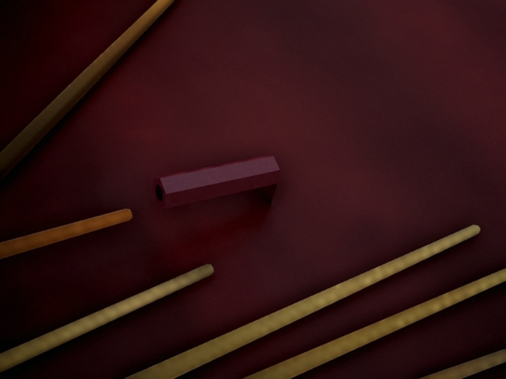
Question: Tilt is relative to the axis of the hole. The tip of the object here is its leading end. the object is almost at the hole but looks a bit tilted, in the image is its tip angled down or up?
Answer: its tip is angled up.

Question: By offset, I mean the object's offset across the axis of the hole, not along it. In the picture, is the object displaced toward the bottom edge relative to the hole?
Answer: Yes

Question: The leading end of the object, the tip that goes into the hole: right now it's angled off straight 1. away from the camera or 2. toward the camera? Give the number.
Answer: 2

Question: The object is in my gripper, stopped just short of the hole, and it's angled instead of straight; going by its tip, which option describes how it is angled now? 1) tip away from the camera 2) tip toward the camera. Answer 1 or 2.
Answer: 2

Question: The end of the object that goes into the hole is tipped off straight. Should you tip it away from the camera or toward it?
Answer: away

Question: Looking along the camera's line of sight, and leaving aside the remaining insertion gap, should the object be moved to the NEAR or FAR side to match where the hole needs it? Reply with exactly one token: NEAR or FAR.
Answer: NEAR

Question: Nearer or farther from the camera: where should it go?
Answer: nearer
